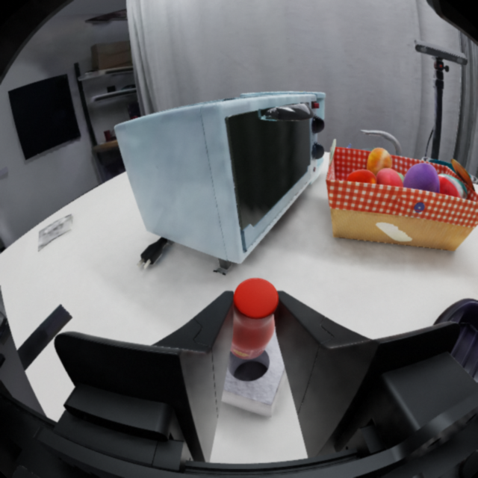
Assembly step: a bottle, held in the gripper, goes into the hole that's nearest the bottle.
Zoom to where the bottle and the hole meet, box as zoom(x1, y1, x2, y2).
zoom(130, 190, 370, 430)
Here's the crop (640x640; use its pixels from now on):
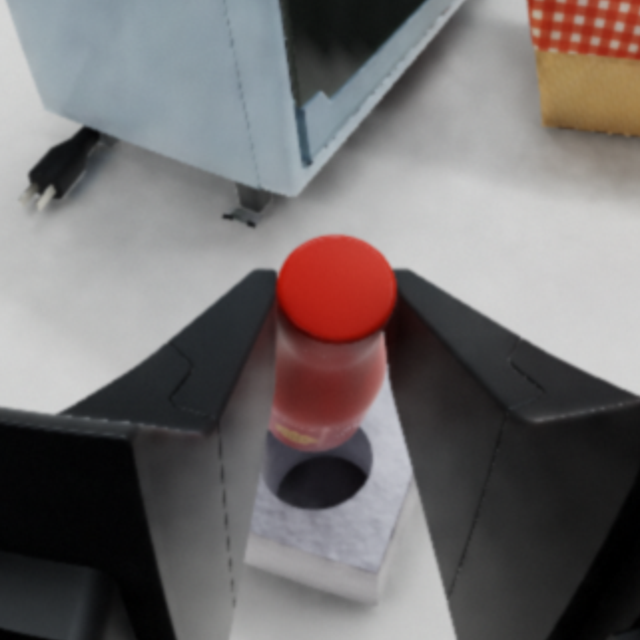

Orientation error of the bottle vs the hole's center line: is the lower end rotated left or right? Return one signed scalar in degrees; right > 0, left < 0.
-5

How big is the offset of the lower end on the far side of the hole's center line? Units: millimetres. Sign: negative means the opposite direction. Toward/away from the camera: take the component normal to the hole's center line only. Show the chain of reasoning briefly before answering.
Lower end at (313, 404), hole at (315, 458)
Gap along the axis ≈ 4.6 mm
Pushed straight in, it lands at (314, 412)
Its miss has a component of 45.9 px away from the camera
Scale that way ≈ 3.17 px/mm
Offset = 45.9 / 3.17 = 14.5 mm
Answer: 14.5

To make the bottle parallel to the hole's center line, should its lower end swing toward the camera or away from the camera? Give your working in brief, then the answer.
If it were straight, the bottle would be seen about 29° from end-on
It's seen about 13° from end-on
Its upper end leans 29 - 13 = 16° toward the camera, so its lower end points away from the camera
Answer: toward

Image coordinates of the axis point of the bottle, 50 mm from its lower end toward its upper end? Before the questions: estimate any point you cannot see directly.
(324, 350)

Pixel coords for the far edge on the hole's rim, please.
(306, 411)

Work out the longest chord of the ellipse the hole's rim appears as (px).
114 px

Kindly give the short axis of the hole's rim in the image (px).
98 px

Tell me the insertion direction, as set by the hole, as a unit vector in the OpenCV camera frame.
[0.12, 0.81, 0.58]

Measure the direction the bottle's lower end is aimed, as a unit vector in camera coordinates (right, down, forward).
[-0.01, 0.62, 0.78]

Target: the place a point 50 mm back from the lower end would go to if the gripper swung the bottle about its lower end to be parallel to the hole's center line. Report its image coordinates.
(291, 292)

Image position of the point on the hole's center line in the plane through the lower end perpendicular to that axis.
(314, 451)

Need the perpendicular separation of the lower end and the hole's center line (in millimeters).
14.6 mm
